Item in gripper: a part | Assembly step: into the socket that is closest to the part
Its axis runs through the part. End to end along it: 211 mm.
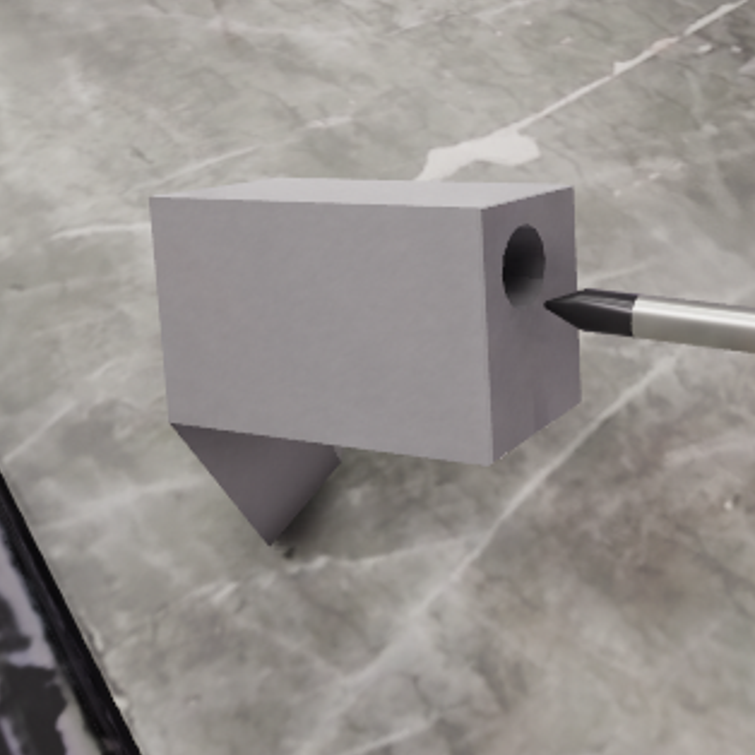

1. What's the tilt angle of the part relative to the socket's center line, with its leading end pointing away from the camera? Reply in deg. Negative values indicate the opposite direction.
-3
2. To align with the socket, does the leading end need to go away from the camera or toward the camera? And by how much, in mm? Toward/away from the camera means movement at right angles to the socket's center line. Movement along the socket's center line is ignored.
0.9 mm toward
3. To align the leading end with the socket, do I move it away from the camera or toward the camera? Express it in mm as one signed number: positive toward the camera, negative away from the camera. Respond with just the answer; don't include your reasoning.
0.9
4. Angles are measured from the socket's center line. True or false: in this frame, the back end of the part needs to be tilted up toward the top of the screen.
True
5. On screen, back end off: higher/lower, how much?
Lower, 3°
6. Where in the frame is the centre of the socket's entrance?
(524, 267)
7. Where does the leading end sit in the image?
(545, 304)
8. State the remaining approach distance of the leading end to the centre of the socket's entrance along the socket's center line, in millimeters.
3.3 mm
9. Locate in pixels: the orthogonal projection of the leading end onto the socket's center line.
(545, 268)
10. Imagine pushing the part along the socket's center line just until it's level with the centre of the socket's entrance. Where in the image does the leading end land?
(525, 303)
